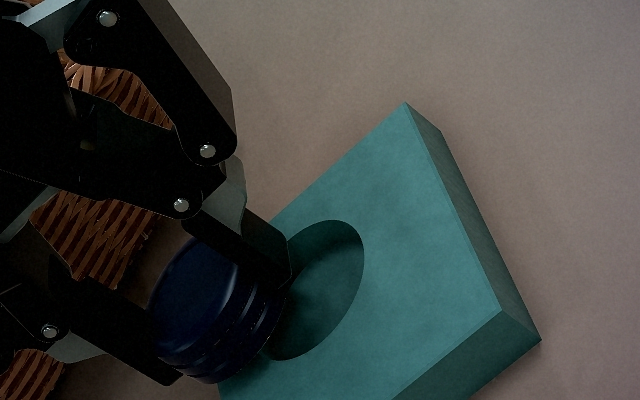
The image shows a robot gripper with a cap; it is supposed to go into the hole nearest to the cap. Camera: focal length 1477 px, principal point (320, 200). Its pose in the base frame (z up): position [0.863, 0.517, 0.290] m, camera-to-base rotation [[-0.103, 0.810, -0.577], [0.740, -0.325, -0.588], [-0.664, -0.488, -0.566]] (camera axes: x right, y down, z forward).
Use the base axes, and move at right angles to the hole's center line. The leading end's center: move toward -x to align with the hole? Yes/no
yes

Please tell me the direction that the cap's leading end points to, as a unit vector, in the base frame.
[0.05, 0.07, -1.00]

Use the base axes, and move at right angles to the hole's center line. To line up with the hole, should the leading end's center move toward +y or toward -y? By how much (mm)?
+y, 23.1 mm

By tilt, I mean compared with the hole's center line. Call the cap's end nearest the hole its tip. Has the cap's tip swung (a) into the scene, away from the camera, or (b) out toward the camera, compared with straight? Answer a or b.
b

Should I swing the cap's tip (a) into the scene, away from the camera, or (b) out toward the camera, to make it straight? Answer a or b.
a

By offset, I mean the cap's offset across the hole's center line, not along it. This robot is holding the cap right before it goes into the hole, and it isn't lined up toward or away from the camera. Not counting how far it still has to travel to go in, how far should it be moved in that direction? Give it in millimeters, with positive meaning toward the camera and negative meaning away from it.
+15.0 mm
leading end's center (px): (238, 317)
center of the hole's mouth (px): (304, 288)
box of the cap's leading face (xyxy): [188, 252, 289, 385]
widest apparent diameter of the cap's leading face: 150 px
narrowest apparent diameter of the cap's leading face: 73 px
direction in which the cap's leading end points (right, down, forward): [0.71, 0.50, 0.49]
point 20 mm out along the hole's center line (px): (257, 257)
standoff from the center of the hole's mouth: 3.9 mm
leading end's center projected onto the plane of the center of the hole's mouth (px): (247, 323)
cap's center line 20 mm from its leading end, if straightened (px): (191, 287)
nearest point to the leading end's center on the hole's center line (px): (295, 282)
